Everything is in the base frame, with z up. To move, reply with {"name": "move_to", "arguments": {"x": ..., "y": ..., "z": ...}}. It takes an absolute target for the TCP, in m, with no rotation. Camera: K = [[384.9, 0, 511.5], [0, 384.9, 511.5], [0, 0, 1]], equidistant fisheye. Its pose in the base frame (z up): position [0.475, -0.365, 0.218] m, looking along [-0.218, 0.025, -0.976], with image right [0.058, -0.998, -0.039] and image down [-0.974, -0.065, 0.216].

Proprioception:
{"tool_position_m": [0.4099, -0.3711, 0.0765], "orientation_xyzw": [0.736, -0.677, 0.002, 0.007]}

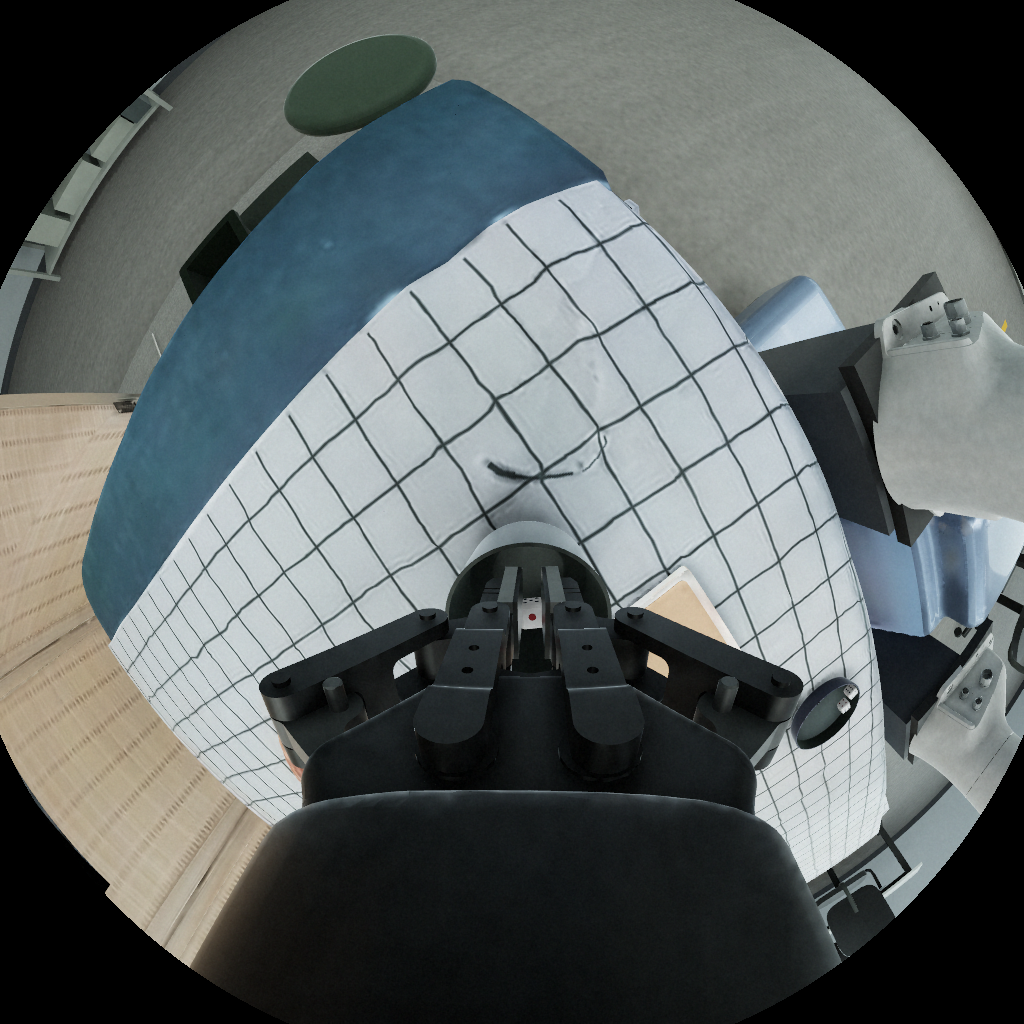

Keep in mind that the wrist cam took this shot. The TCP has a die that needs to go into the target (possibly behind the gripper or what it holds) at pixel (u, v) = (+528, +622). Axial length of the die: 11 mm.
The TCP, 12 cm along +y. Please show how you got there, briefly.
Now at [0.4099, -0.3711, 0.0765]
Move by [0.0000, 0.1200, 0.0000]
x: 0.4099 + 0.0000 = 0.4099
y: -0.3711 + 0.1200 = -0.2511
z: 0.0765 + 0.0000 = 0.0765
Final answer: {"name": "move_to", "arguments": {"x": 0.4099, "y": -0.2511, "z": 0.0765}}
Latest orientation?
[0.736, -0.677, 0.002, 0.007]
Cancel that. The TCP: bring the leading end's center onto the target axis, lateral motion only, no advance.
{"name": "move_to", "arguments": {"x": 0.4025, "y": -0.3698, "z": 0.0765}}
